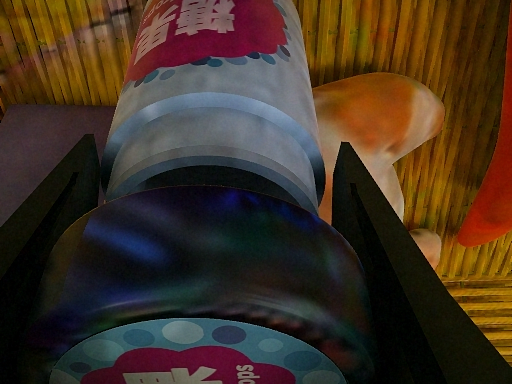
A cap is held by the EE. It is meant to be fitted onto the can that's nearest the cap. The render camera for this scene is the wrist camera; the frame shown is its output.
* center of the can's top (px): (211, 240)
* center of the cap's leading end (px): (207, 298)
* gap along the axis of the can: 1.6 cm
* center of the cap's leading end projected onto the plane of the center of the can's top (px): (211, 226)
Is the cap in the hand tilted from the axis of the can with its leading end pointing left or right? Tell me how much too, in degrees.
1° right
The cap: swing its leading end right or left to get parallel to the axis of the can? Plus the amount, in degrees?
1° left
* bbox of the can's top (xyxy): [98, 155, 322, 305]
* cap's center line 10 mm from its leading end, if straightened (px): (204, 355)
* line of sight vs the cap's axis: 54°
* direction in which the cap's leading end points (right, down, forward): [0.00, -0.68, 0.73]
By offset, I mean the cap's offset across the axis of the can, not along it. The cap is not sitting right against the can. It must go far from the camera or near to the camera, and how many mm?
Far from the camera, by 4 mm.
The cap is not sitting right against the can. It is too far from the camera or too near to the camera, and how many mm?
Too near to the camera, by 4 mm.
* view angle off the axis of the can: 48°
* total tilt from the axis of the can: 1°
